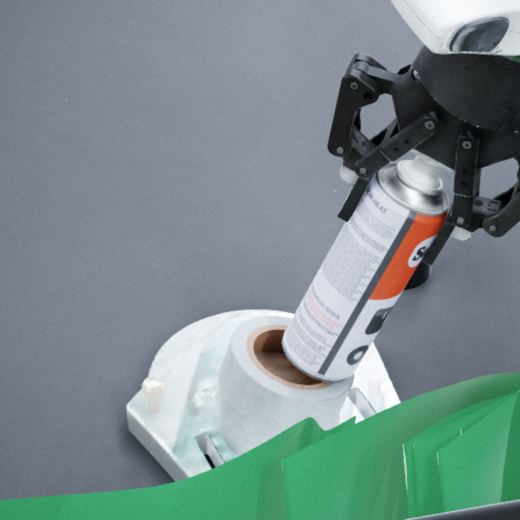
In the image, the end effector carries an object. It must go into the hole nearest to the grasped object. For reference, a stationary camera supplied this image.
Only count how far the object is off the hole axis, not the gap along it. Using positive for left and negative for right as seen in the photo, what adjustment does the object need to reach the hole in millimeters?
+14.3 mm
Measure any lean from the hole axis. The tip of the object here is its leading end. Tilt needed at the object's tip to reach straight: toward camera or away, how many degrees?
Away, 2°
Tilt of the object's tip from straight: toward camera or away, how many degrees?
Toward, 2°
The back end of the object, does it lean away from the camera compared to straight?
Yes
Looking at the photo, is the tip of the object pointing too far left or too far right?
It's pointing too far left.
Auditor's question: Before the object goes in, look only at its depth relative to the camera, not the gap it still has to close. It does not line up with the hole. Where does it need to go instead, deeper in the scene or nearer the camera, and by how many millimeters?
Nearer the camera, 6.5 mm
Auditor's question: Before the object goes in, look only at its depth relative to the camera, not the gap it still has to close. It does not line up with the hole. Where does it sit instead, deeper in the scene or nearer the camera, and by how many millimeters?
Deeper in the scene, 6.5 mm
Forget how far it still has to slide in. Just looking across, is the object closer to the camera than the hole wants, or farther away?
farther away
